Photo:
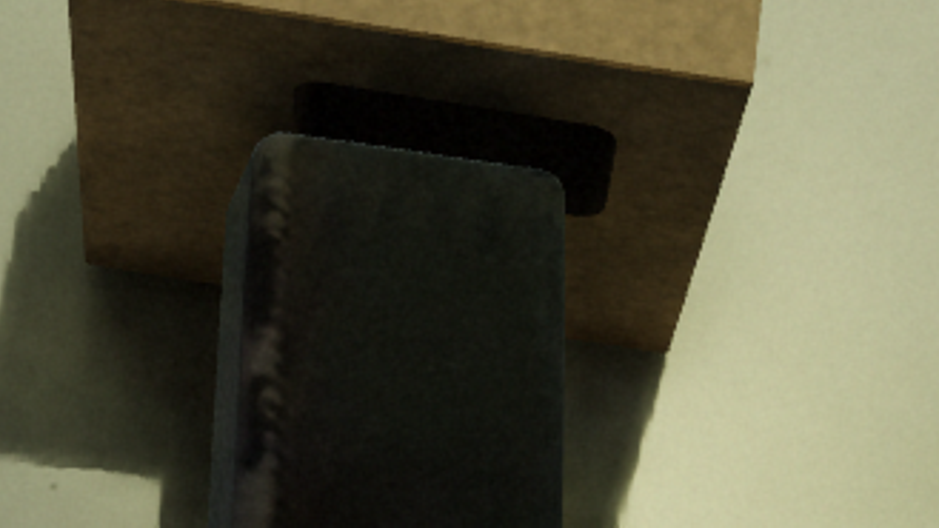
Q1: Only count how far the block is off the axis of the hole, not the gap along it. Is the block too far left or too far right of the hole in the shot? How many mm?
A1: Left, 8.3 mm

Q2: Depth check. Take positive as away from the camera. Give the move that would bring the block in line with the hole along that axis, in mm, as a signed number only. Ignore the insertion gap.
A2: +2.5

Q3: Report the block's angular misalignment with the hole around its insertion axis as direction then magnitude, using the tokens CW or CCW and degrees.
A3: CW 11

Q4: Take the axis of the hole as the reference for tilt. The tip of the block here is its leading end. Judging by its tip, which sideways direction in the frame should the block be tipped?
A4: Right

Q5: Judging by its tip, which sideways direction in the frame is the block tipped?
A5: Left

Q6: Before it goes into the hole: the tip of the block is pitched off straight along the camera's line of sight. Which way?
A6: Toward the lens

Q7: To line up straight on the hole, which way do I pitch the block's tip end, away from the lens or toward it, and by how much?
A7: Away from the lens, 4°
